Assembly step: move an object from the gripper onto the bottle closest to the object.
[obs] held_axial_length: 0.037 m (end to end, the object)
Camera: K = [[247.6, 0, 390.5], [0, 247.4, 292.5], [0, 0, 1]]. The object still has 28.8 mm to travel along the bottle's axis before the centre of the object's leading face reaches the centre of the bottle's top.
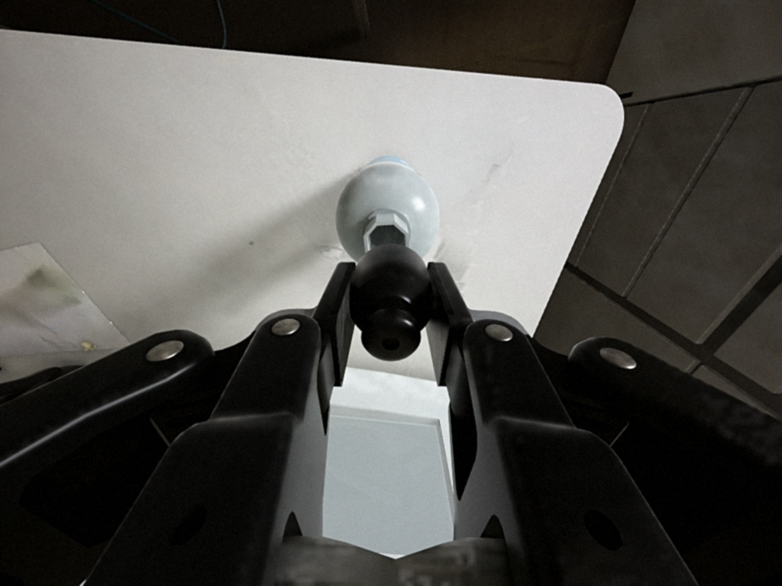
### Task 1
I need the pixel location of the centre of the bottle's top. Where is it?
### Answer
[386, 244]

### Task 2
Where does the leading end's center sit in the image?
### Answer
[391, 277]

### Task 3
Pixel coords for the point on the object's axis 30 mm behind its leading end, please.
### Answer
[391, 327]

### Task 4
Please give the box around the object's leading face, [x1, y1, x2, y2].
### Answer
[354, 242, 427, 307]

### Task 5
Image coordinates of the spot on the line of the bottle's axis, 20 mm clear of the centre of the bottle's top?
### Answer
[386, 261]

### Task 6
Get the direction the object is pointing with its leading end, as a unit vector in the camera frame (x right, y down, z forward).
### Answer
[0.00, -0.51, 0.86]

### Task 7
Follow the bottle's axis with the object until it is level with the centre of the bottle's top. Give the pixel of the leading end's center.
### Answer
[390, 250]

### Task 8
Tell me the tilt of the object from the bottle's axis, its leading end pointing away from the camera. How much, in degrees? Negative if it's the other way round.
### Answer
0

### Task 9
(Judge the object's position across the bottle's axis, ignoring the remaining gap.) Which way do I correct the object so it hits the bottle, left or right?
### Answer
left

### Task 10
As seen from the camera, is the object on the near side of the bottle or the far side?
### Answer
far

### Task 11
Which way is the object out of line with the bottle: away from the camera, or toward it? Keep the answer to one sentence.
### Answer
It is out of line away from the camera.
